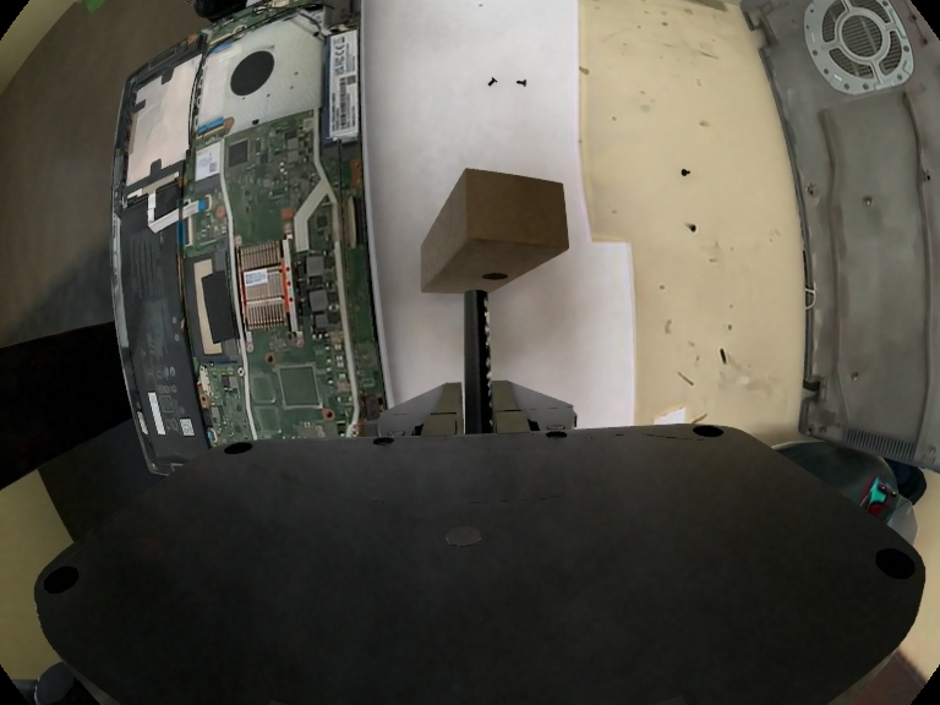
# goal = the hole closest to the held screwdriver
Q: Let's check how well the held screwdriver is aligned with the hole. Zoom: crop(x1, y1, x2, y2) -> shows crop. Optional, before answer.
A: crop(410, 220, 580, 390)
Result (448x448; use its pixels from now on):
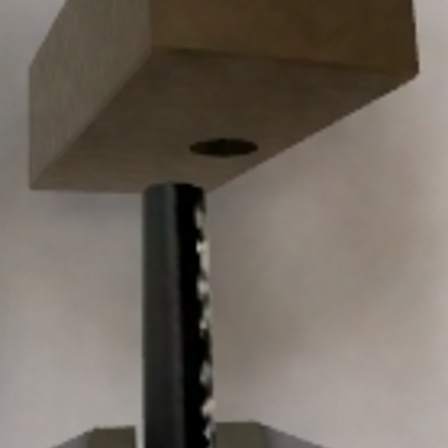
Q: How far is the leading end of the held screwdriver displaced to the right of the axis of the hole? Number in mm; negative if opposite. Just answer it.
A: -8
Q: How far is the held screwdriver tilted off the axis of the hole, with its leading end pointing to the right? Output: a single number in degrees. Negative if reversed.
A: 0
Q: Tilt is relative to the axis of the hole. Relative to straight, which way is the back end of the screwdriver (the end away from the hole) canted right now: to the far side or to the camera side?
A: Camera side
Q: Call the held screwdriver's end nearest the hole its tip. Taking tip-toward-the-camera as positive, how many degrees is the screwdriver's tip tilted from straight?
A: -5 degrees
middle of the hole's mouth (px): [224, 148]
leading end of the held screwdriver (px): [173, 192]
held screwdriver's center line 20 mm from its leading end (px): [178, 329]
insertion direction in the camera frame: [-0.02, -1.00, 0.04]
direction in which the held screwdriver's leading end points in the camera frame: [-0.03, -0.99, 0.13]
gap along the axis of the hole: 7 mm
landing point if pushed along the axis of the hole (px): [172, 146]
